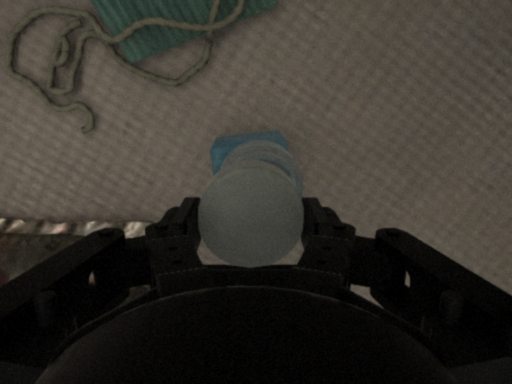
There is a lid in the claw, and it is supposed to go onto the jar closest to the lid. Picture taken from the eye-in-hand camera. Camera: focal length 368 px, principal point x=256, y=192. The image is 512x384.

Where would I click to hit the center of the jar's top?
x=261, y=196
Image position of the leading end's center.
x=250, y=207
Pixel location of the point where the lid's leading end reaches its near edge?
x=247, y=159
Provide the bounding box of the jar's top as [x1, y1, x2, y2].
[219, 156, 301, 234]
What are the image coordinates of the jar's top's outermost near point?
x=258, y=154
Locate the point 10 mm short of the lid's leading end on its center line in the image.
x=250, y=214
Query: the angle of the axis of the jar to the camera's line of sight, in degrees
17
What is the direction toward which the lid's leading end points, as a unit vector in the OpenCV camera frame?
[-0.02, -0.28, 0.96]
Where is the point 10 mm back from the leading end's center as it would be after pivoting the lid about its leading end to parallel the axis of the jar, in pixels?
x=251, y=214
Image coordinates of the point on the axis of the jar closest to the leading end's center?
x=262, y=203
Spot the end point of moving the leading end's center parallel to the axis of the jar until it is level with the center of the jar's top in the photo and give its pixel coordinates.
x=250, y=200
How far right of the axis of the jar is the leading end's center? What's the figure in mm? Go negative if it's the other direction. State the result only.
-5.9
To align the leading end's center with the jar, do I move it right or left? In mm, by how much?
5.9 mm right
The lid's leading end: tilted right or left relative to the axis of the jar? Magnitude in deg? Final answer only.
0°
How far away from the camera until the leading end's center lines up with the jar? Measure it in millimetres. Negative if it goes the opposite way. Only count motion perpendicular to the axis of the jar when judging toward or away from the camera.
-1.9
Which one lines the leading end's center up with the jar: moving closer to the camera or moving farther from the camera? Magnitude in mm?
1.9 mm closer
